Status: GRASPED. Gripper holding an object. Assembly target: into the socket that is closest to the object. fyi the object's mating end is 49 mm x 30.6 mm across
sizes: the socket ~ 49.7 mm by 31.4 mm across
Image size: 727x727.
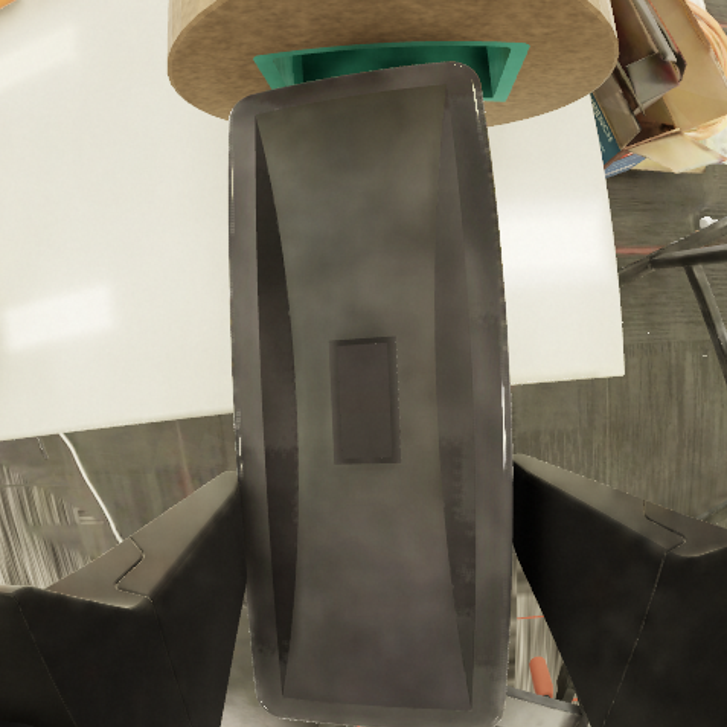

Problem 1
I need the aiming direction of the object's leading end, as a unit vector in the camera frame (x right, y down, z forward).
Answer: [-0.05, -1.00, -0.06]

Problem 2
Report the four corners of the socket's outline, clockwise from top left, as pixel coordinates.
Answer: (270, 58), (515, 47), (492, 98), (297, 106)

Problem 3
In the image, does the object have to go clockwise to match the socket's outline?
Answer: Yes.

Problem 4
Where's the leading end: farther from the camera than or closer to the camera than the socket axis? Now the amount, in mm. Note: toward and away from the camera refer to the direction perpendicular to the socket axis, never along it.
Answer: 8.8 mm closer

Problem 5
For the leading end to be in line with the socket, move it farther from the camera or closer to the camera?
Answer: farther

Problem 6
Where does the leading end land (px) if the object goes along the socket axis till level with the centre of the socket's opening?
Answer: (362, 62)

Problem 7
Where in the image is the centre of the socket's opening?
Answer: (394, 75)

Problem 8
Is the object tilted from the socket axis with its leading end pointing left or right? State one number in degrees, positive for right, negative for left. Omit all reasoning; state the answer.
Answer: -1

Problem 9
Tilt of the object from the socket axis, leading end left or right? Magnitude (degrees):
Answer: 1 deg left

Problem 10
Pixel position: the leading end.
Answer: (365, 107)

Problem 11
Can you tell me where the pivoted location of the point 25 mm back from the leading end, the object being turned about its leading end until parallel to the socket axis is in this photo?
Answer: (372, 220)

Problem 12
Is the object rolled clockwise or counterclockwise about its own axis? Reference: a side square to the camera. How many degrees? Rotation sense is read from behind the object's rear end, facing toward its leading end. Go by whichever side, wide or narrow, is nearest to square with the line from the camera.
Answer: 10 deg counterclockwise

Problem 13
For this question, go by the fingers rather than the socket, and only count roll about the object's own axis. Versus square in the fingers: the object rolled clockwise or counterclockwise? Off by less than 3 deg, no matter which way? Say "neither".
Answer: counterclockwise

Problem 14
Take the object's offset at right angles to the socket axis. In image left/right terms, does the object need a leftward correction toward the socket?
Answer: No

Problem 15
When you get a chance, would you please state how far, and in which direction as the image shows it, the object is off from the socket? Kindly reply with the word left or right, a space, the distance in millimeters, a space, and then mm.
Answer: left 6.7 mm

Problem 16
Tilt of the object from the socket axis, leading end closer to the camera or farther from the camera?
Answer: farther

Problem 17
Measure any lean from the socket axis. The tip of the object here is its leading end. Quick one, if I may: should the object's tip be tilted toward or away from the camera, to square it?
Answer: Toward
